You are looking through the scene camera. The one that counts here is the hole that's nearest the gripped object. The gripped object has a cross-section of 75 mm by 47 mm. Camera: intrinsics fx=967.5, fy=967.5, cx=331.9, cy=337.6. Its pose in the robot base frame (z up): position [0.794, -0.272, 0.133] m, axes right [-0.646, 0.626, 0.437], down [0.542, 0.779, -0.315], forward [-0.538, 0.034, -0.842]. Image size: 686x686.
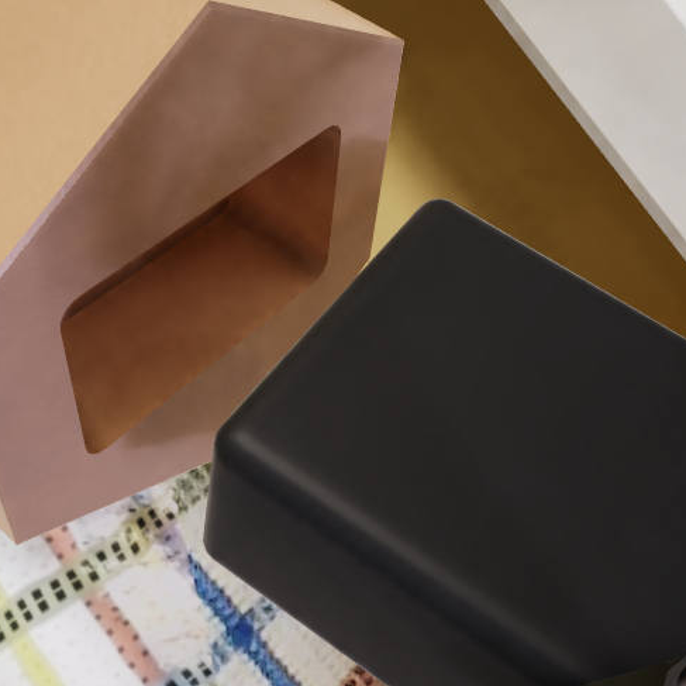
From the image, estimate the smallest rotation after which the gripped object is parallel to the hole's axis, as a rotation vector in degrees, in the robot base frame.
[6, 3, -6]
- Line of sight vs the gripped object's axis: 77°
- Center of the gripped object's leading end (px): (314,364)
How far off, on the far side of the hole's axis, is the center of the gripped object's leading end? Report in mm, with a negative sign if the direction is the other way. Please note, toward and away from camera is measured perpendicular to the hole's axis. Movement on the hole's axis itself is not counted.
0.4
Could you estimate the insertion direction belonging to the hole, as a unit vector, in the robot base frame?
[0.00, -0.88, -0.47]
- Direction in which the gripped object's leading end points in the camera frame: [-0.82, -0.53, 0.22]
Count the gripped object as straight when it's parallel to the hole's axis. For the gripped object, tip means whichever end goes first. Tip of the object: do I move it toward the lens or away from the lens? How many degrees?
Away from the lens, 9°
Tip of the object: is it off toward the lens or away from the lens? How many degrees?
Toward the lens, 9°
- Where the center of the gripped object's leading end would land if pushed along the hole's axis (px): (215,291)
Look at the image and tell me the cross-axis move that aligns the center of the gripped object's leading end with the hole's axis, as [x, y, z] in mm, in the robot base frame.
[-0.4, -0.3, 0.6]
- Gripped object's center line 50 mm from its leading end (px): (532,506)
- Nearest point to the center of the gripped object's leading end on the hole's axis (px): (316,361)
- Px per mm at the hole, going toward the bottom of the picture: 4.8
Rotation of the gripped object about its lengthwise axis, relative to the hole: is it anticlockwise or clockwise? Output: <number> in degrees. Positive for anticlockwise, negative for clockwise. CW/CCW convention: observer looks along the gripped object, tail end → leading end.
0
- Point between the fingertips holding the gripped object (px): (646,578)
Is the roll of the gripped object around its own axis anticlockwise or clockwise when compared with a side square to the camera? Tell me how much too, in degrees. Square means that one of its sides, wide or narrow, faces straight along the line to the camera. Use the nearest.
Clockwise, 33°
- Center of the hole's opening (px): (216,288)
